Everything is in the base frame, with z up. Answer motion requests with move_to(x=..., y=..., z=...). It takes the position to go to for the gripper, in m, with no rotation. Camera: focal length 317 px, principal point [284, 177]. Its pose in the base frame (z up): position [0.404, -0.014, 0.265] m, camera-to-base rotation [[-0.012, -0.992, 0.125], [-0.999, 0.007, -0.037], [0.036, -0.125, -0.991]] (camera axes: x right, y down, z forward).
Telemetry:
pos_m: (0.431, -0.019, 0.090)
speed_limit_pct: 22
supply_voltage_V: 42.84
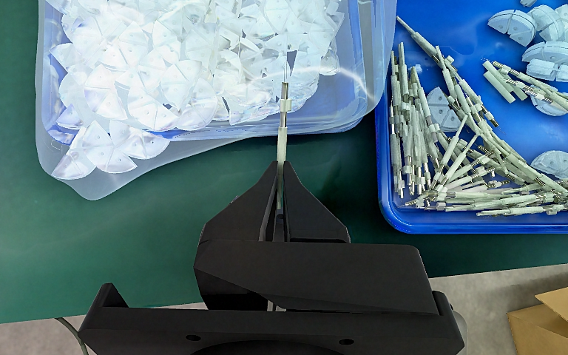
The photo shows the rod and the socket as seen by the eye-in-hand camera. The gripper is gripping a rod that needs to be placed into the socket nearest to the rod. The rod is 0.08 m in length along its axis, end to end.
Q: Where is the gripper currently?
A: (0.431, -0.019, 0.090)
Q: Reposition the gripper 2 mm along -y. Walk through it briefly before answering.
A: Now at (0.431, -0.019, 0.090)
Move by (0.000, -0.002, 0.000)
x: 0.431 + 0.000 = 0.431
y: -0.019 - 0.002 = -0.021
z: 0.090 + 0.000 = 0.090
So: move_to(x=0.431, y=-0.021, z=0.090)
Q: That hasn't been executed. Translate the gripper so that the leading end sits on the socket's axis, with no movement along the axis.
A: move_to(x=0.430, y=-0.021, z=0.092)
